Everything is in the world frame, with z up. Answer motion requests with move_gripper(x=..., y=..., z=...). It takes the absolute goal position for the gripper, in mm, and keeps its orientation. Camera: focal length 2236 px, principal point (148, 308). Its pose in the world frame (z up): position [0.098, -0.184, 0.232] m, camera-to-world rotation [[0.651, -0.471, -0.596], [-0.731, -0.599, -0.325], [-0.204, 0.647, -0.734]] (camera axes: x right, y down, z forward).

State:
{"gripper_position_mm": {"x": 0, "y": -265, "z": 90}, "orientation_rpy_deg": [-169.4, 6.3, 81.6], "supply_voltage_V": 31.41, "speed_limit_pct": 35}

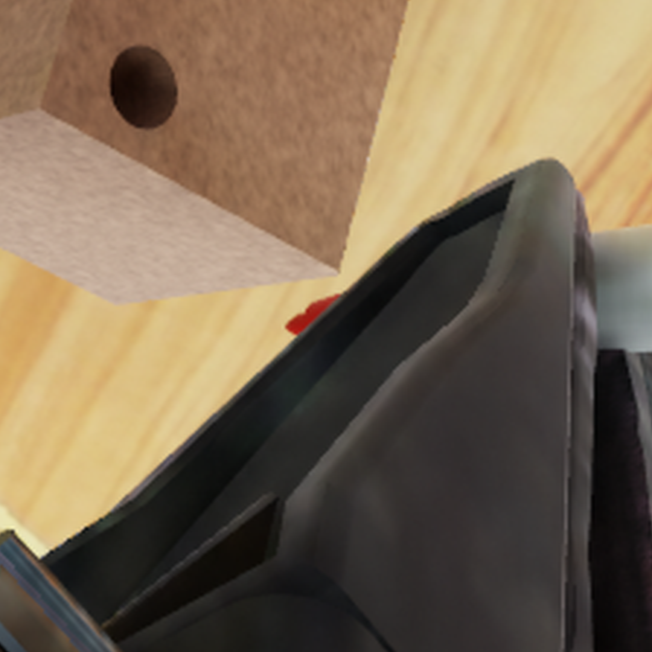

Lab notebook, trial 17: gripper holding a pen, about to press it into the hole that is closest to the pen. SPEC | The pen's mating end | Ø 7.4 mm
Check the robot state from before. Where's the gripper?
{"x": 0, "y": -265, "z": 90}
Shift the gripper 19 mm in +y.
move_gripper(x=0, y=-246, z=90)
